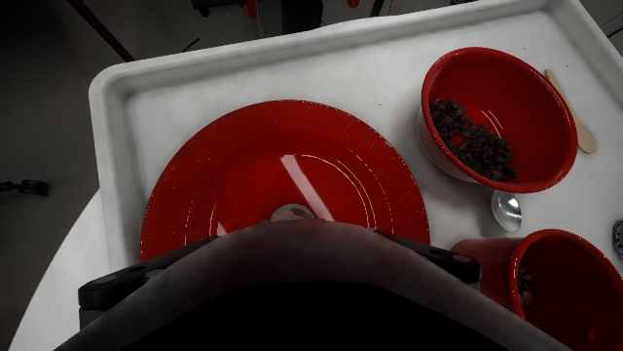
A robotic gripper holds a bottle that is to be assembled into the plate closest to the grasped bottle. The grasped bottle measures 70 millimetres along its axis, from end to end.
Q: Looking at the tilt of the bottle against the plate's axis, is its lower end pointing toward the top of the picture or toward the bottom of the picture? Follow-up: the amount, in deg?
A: Can't tell exactly from this view: probably between 60° up and 11° down. I'd look again from closer, or from another side.
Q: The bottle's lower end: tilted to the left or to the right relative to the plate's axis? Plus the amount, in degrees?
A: Hard to tell from this view: probably between 25° left and 45° right. A closer look or another angle would help.
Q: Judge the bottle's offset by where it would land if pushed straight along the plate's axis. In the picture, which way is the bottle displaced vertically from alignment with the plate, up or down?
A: Down
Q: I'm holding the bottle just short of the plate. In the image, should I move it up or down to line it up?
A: up
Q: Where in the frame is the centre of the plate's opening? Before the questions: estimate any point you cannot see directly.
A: (294, 224)
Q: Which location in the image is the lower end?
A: (292, 228)
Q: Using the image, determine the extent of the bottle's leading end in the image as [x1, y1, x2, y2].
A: [268, 203, 316, 252]
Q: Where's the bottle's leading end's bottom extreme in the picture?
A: (292, 252)
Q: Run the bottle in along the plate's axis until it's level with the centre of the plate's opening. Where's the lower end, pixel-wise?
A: (292, 228)
